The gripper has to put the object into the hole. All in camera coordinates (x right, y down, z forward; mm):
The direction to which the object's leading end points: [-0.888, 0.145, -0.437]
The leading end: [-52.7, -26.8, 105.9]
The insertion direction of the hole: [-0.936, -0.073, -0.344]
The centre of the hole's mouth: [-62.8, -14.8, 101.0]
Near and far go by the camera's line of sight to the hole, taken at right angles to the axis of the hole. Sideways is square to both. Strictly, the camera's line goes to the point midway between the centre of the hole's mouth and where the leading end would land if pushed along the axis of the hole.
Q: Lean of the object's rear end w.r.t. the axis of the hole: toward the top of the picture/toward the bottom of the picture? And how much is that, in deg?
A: Up, 11 degrees
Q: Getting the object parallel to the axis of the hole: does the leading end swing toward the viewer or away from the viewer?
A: Away
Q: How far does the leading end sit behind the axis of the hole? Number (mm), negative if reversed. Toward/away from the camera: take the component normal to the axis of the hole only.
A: 3
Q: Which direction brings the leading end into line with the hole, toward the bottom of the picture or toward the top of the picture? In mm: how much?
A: Down, 12 mm
